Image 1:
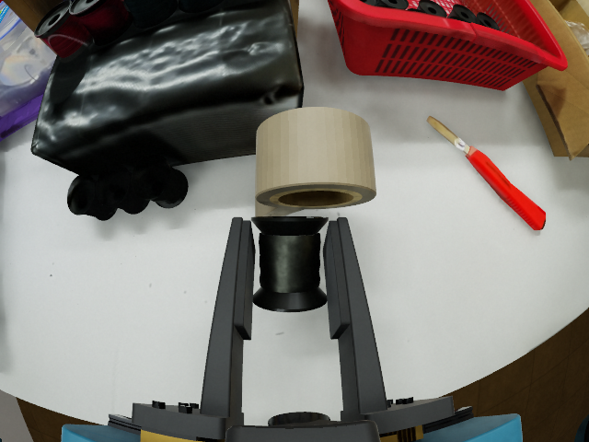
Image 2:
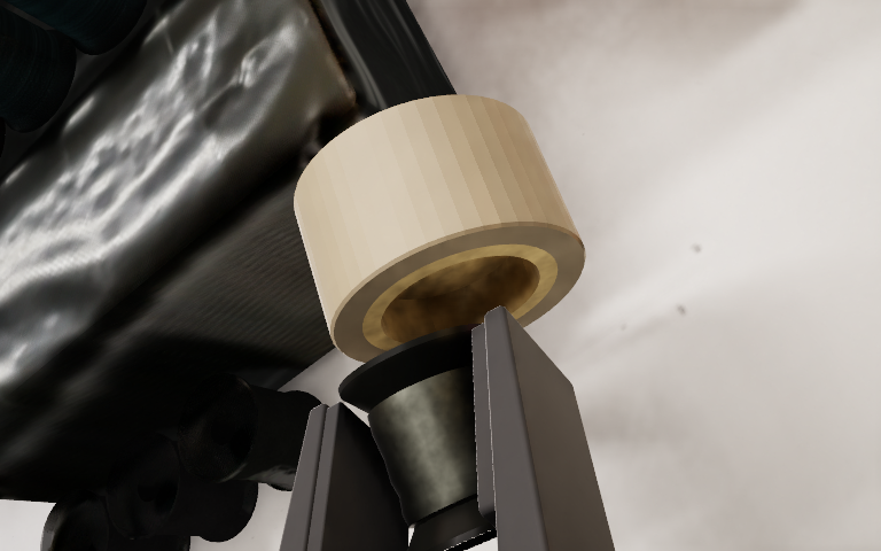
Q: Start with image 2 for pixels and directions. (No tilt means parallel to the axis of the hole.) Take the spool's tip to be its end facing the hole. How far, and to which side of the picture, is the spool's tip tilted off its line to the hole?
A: 3.2° to the left
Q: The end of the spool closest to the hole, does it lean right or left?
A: It leans left.
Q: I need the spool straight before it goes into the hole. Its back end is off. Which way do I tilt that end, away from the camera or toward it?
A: Toward the camera.
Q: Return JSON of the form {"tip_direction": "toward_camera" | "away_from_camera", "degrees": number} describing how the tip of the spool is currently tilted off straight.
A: {"tip_direction": "toward_camera", "degrees": 8.6}
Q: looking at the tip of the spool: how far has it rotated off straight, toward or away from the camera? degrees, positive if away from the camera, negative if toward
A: -8.6°
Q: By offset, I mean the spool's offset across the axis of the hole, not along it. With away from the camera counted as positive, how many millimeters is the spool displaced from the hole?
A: 1 mm
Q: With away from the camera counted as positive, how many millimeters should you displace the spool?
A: -1 mm
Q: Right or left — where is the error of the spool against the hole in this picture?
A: Left
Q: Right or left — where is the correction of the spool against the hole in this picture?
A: Right
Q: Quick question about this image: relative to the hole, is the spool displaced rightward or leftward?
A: It's displaced leftward.
